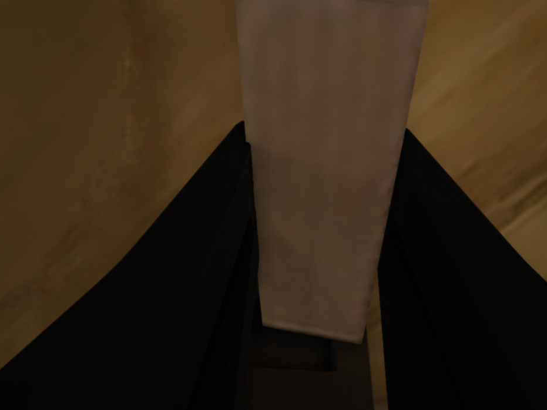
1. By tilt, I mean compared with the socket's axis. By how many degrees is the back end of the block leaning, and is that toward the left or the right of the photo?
5°, toward the left.
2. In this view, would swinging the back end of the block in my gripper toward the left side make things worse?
Yes
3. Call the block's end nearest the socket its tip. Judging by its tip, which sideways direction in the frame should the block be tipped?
Left
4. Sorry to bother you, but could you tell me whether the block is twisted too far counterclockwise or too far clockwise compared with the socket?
Clockwise
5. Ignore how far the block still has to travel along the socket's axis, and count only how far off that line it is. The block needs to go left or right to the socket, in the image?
Left
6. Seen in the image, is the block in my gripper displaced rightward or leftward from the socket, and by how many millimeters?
Rightward, 6.5 mm
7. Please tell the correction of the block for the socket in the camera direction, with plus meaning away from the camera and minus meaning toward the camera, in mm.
+1.4 mm
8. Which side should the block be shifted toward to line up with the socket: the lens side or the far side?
the far side
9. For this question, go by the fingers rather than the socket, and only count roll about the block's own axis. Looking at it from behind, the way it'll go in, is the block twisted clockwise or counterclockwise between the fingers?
clockwise
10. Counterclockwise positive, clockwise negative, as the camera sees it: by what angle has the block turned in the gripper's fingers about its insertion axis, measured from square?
-11°
